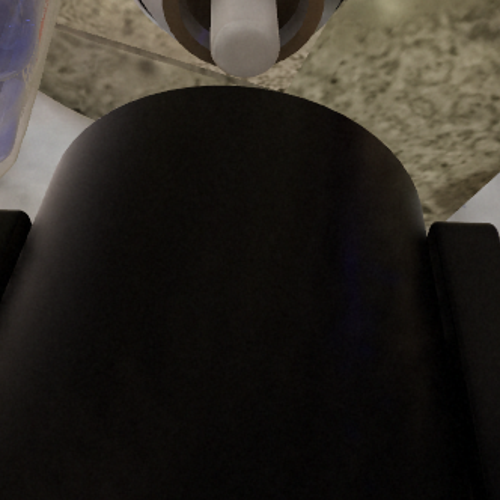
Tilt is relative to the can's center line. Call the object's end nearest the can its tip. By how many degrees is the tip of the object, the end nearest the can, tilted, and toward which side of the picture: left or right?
5.1° to the right
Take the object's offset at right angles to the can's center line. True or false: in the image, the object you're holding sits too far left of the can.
True
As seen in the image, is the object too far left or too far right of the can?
Too far left
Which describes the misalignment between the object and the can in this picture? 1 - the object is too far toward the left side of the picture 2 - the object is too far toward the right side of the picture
1
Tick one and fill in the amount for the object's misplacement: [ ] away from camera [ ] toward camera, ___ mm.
Away from camera, 3.4 mm
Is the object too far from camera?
Yes
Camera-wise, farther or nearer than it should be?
Farther
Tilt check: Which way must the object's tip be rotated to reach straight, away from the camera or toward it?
The tip must be rotated 6.7° toward the camera.
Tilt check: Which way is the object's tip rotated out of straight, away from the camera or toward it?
The tip is rotated 6.7° away from the camera.
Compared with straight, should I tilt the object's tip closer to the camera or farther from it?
Closer to the camera.
